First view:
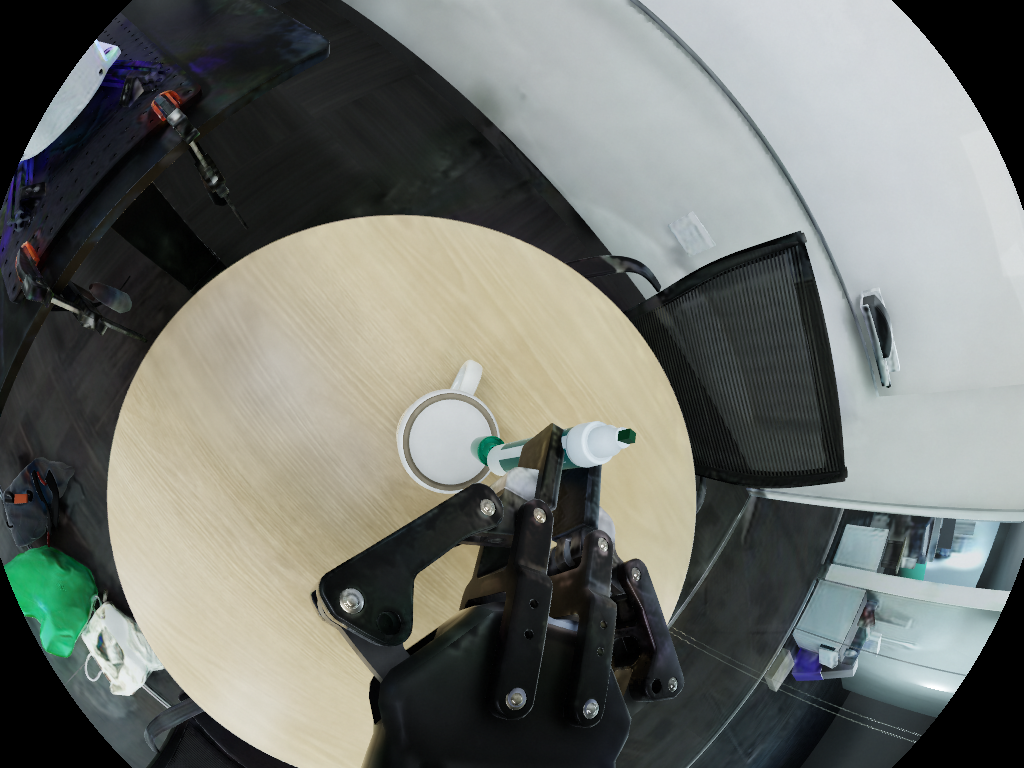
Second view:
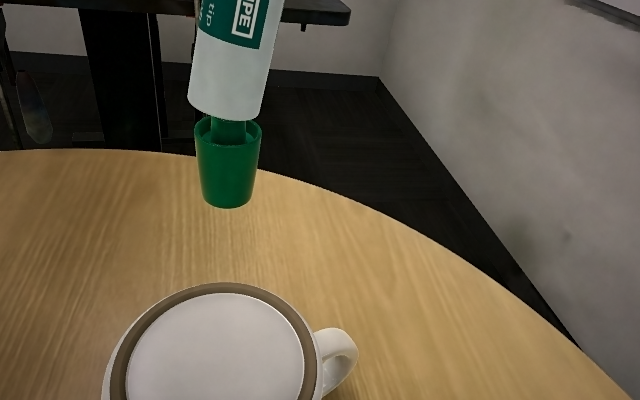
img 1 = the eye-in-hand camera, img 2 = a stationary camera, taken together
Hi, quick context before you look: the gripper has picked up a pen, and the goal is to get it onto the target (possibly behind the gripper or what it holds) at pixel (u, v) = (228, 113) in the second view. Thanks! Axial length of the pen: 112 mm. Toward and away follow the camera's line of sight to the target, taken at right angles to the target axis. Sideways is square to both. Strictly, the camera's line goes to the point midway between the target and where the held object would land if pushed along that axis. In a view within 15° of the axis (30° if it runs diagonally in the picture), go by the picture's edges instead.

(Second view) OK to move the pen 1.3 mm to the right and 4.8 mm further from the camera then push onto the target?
No. Swing the pen's rear end 9° to the left and 6° nearer to the camera, pivoting on its leading end. Then make that move, and slide it straight on.

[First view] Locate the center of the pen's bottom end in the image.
(501, 460)

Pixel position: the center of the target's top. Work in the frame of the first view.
(495, 452)

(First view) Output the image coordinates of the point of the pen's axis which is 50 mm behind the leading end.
(542, 453)

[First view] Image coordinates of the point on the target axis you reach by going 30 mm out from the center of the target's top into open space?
(514, 457)

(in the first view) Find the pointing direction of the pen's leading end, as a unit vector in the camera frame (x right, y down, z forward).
[-0.41, 0.25, 0.88]

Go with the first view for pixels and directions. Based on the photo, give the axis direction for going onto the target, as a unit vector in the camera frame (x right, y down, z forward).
[-0.37, 0.07, 0.93]

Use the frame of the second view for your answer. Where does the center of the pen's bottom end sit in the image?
(223, 105)

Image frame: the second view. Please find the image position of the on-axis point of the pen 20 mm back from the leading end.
(238, 26)

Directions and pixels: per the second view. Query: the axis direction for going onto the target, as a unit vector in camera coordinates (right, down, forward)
[-0.16, 0.77, 0.62]

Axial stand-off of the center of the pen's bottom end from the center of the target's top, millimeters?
4.6 mm

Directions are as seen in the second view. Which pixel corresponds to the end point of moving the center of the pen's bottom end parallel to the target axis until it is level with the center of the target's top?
(223, 121)

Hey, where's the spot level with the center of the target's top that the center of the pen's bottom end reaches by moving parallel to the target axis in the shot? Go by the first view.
(498, 459)

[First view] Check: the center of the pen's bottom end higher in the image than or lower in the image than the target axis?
lower

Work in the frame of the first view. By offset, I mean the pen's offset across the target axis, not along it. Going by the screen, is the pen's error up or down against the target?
The error is down on the screen.
